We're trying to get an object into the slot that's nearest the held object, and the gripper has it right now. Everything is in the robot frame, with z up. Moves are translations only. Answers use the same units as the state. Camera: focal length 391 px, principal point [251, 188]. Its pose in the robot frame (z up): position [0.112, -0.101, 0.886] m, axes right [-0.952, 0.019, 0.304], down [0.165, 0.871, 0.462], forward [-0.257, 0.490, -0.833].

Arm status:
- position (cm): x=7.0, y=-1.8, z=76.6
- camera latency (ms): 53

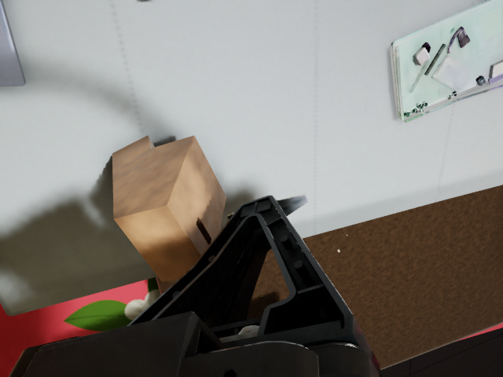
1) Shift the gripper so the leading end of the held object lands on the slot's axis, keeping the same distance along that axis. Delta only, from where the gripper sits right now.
x=-0.1, y=0.1, z=-0.1

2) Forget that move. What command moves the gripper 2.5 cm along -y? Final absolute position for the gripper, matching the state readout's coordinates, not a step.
x=7.0, y=-4.3, z=76.6
